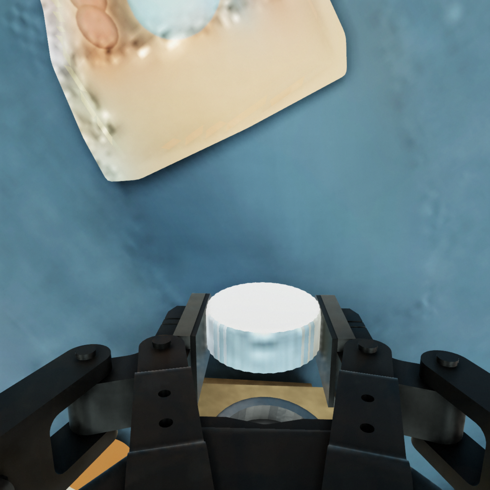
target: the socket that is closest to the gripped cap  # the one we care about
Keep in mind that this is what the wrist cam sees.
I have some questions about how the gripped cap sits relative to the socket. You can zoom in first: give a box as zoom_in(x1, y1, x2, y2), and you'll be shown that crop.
zoom_in(130, 190, 430, 490)
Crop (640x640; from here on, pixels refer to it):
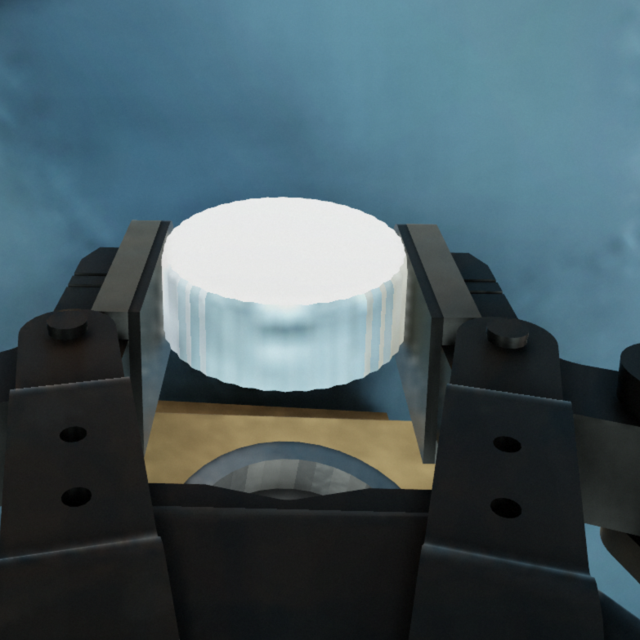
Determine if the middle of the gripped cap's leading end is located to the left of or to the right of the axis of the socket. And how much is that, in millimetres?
Left, 10.7 mm
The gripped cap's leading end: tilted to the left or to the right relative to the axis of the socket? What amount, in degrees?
Right, 8 degrees
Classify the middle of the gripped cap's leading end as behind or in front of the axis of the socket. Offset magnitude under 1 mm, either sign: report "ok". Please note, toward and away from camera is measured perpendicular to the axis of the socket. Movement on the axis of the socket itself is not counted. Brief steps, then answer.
Leading end at (283, 321), socket at (302, 562)
Gap along the axis ≈ 40.0 mm
Pushed straight in, it lands at (256, 482)
Its miss has a component of 66.5 px away from the viewer
Scale that way ≈ 4.9 px/mm
Offset = 66.5 / 4.9 = 13.6 mm
Answer: Behind
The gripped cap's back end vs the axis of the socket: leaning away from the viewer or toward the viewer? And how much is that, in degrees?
Away, 11 degrees
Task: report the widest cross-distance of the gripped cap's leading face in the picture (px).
241 px
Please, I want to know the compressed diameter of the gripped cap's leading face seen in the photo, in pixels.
127 px
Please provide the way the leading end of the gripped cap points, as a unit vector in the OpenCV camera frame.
[0.00, 0.95, 0.31]
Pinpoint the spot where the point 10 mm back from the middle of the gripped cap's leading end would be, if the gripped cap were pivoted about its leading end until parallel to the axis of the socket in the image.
(291, 274)
